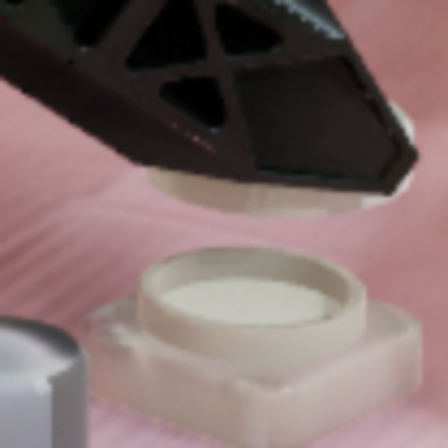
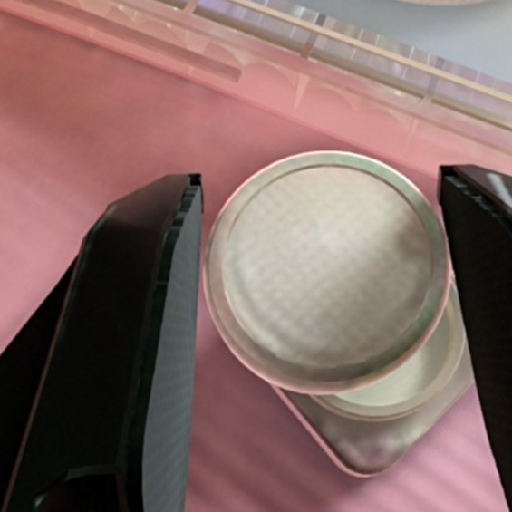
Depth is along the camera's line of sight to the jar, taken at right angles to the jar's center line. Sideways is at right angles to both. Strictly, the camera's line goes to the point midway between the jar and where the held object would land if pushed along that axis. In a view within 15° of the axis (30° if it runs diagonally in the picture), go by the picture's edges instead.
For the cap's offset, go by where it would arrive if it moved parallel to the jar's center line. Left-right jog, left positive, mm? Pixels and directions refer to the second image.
-8.7 mm

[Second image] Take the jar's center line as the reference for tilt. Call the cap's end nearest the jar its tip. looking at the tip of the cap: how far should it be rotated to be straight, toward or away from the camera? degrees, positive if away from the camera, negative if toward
-2°

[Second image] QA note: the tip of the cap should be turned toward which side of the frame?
Left

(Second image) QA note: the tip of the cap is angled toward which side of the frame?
Right
